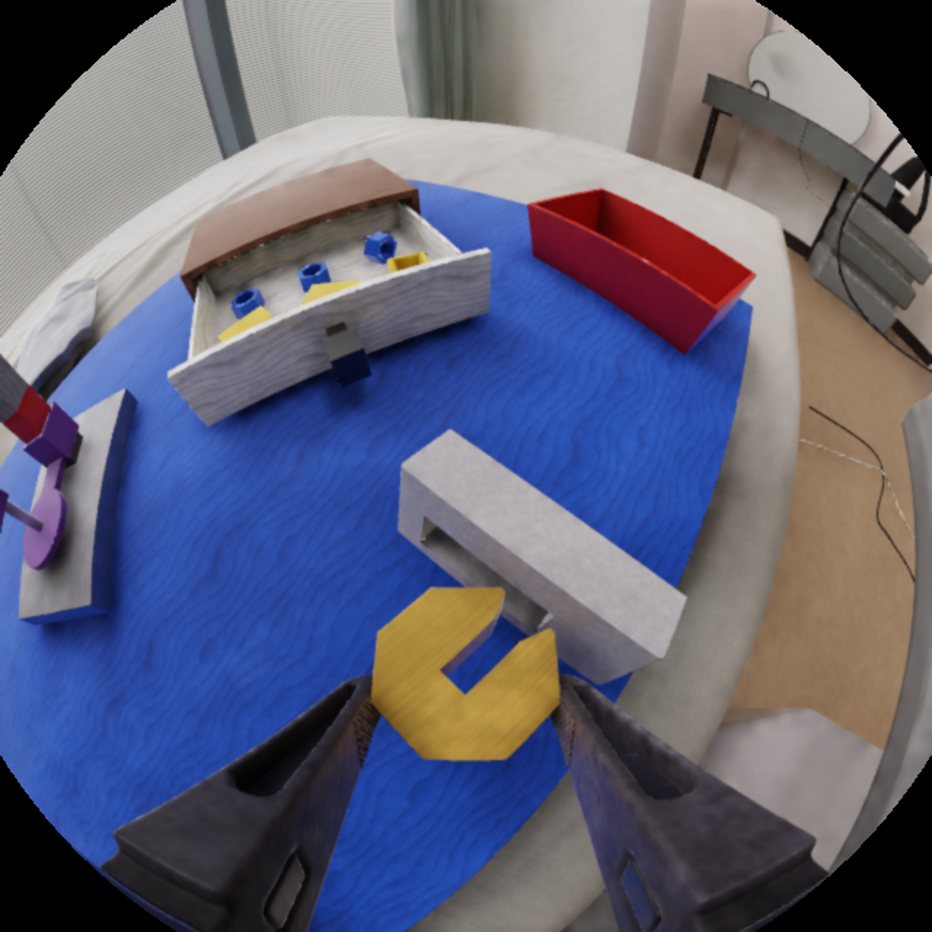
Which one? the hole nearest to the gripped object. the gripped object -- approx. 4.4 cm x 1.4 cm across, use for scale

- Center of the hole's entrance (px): (480, 576)
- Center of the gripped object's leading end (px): (524, 617)
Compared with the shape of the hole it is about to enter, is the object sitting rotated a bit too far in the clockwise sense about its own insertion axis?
No
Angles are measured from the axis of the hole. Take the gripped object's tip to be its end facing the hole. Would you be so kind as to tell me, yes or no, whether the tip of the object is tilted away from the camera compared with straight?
No
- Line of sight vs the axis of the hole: 63.3 degrees
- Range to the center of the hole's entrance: 10.9 cm
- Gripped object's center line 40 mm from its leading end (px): (413, 721)
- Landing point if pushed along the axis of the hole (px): (531, 609)
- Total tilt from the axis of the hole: 10.0 degrees
